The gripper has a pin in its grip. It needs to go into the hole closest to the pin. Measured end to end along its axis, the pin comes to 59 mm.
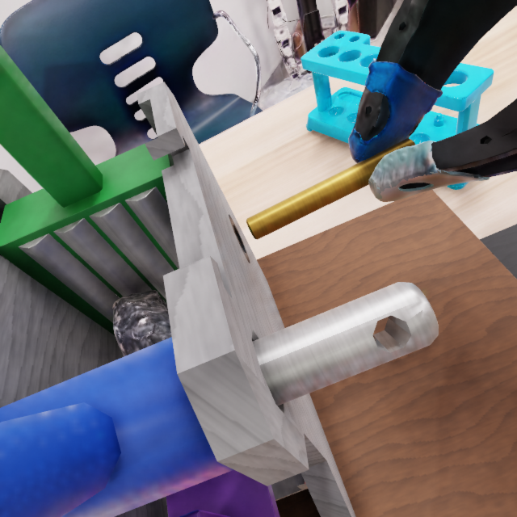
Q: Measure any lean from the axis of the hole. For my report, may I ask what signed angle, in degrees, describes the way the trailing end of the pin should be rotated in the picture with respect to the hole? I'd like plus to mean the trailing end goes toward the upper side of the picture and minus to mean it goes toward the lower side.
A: -4°
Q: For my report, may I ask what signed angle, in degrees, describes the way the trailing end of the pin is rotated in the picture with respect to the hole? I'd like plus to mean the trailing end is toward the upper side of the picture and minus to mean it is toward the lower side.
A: +4°
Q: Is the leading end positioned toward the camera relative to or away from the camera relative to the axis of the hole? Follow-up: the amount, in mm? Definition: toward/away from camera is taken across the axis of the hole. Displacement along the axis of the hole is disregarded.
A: Can't tell exactly from this view: probably between 3 mm toward and 14 mm away. A closer look or another angle would help.
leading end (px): (250, 229)
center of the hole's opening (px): (238, 239)
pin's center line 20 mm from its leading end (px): (303, 203)
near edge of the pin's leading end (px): (249, 230)
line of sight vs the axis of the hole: 85°
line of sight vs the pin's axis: 86°
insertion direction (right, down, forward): [-0.93, 0.37, 0.06]
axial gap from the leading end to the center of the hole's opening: 5 mm
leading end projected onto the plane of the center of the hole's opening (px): (237, 235)
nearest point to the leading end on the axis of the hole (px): (251, 233)
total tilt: 5°
